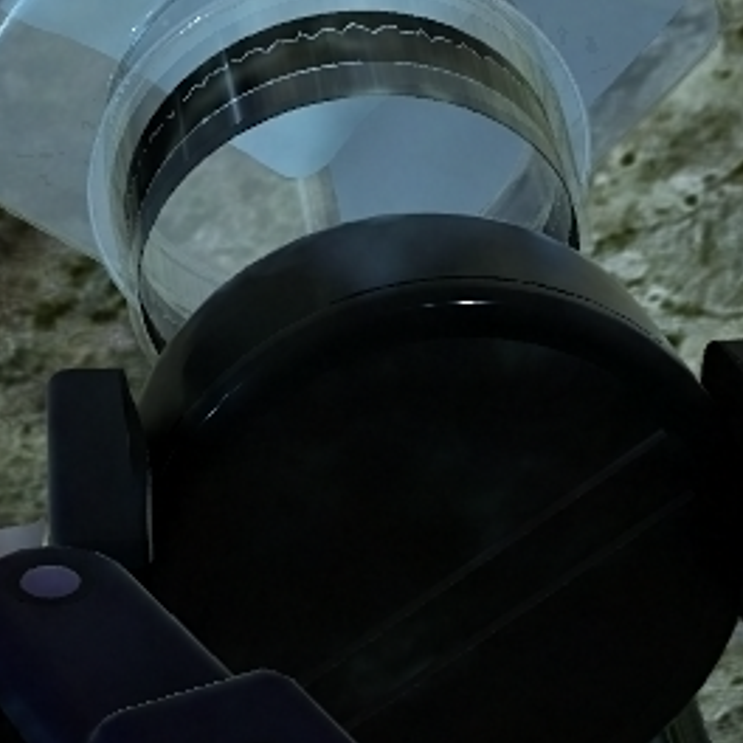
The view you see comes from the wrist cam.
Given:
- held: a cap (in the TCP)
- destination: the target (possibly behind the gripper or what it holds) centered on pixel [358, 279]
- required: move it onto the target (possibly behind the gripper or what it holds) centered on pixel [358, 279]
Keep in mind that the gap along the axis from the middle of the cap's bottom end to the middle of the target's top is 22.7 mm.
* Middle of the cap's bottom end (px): x=404, y=474
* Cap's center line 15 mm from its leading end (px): x=435, y=555
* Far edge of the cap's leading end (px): x=460, y=700
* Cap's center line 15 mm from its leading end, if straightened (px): x=430, y=593
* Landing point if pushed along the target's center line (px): x=370, y=321

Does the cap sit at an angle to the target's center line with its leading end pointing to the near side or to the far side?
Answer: Far side

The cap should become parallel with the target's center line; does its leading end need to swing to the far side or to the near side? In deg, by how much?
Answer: Near side, 16°

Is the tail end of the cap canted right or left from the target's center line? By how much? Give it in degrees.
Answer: Right, 4°

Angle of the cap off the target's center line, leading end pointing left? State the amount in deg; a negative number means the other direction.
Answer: 4

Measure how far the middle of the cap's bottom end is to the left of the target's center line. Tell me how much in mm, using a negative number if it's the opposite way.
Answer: -0.3

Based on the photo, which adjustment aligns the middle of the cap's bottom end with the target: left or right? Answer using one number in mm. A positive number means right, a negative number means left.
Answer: -0.3

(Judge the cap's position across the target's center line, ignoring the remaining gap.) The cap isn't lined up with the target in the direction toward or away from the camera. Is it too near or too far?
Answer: Too far

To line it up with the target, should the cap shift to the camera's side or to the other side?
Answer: the camera's side
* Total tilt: 17°
